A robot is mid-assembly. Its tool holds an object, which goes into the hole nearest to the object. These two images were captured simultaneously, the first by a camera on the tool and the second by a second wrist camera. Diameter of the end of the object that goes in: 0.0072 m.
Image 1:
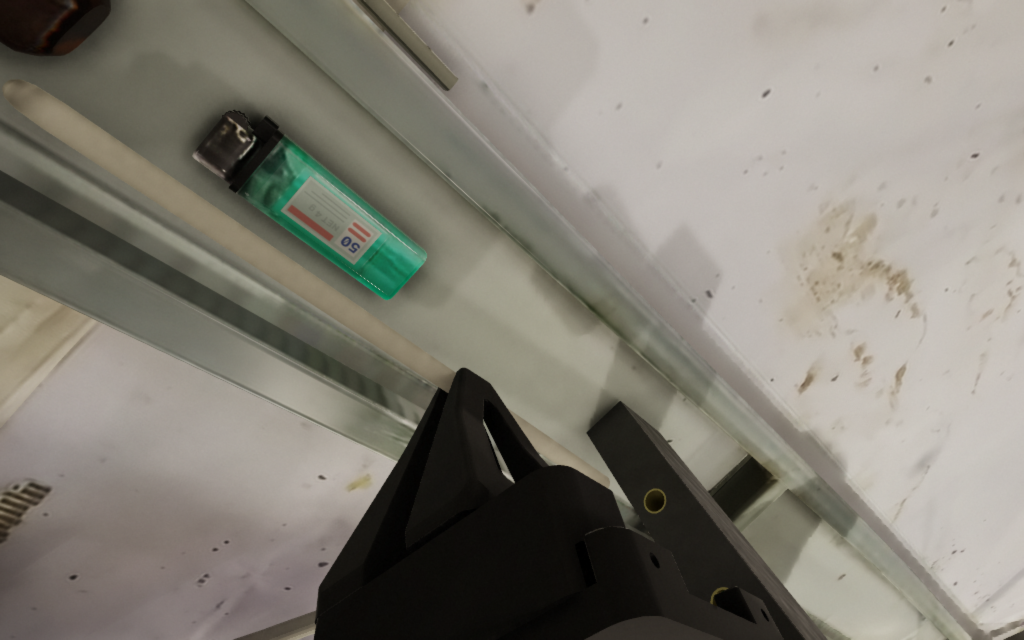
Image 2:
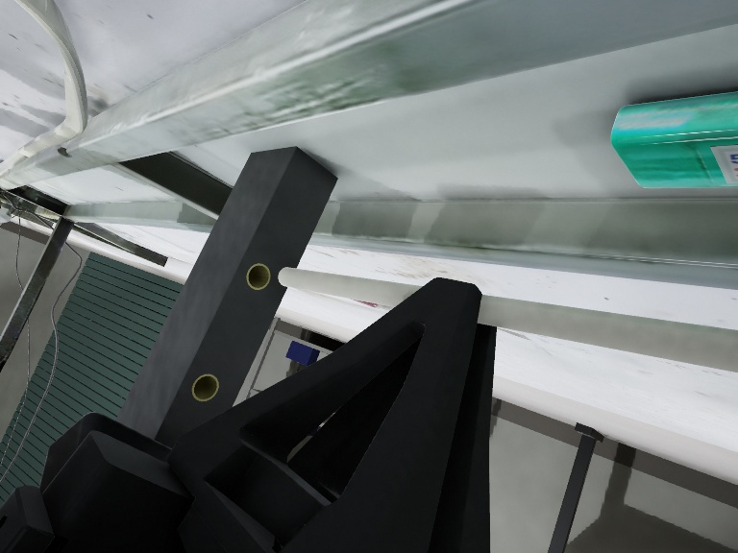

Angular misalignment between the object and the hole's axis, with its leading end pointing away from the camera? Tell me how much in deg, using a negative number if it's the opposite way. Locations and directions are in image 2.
-1
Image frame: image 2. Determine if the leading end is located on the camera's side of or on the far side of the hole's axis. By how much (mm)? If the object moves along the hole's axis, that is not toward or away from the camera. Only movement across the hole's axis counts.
camera's side, 7 mm
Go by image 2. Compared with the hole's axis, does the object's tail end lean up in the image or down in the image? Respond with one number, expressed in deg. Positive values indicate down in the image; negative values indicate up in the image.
-2
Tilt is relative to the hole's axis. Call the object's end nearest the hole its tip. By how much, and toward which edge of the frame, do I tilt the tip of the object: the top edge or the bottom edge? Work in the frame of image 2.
2° toward the top edge
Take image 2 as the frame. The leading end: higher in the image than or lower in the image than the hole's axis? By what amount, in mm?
higher, 2 mm
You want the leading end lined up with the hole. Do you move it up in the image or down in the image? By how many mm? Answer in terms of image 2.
down, 2 mm
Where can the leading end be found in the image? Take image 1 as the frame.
[603, 484]
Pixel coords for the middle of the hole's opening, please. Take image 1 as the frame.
[654, 500]
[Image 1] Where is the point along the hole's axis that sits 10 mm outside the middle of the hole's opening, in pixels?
[643, 493]
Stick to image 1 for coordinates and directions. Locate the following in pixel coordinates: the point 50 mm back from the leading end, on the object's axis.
[527, 433]
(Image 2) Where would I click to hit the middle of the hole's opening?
[258, 276]
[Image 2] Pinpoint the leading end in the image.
[285, 276]
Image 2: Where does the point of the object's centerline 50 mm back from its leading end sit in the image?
[375, 291]
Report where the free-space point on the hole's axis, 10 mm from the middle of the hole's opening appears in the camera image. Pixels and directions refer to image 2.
[270, 279]
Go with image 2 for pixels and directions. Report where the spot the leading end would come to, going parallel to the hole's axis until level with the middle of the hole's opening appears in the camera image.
[246, 268]
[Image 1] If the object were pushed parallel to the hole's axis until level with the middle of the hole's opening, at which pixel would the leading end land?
[642, 509]
